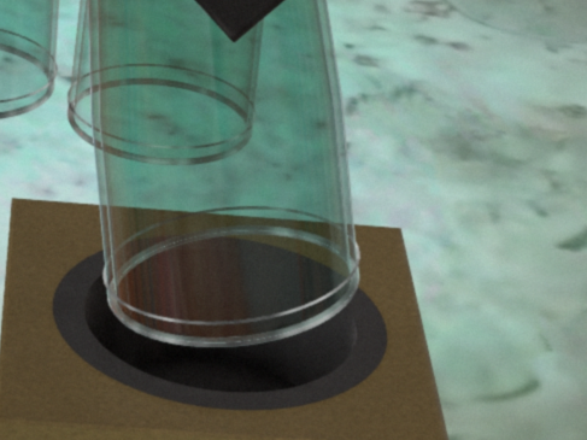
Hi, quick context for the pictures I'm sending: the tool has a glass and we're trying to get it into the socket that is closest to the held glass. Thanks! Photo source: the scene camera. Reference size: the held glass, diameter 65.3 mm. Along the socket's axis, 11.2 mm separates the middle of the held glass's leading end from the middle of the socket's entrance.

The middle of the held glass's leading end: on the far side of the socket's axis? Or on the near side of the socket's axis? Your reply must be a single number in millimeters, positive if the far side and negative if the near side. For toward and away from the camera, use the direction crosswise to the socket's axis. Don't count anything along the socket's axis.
-3.3
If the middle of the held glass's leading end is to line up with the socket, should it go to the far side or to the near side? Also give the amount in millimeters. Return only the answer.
3.3 mm to the far side
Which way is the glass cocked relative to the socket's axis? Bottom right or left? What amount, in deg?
11° right
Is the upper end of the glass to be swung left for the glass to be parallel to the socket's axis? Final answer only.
No
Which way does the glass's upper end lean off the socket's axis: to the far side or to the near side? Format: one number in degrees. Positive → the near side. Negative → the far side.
-2
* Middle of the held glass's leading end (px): (233, 287)
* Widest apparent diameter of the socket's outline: 274 px
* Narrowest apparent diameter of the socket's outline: 139 px
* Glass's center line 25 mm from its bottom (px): (225, 198)
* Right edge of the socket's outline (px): (356, 334)
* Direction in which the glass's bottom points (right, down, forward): [0.08, 0.90, 0.42]
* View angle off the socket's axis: 59°
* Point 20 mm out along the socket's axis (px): (229, 249)
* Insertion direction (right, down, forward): [-0.11, 0.88, 0.46]
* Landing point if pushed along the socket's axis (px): (228, 324)
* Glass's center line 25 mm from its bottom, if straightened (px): (244, 200)
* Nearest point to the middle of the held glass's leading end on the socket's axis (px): (225, 279)
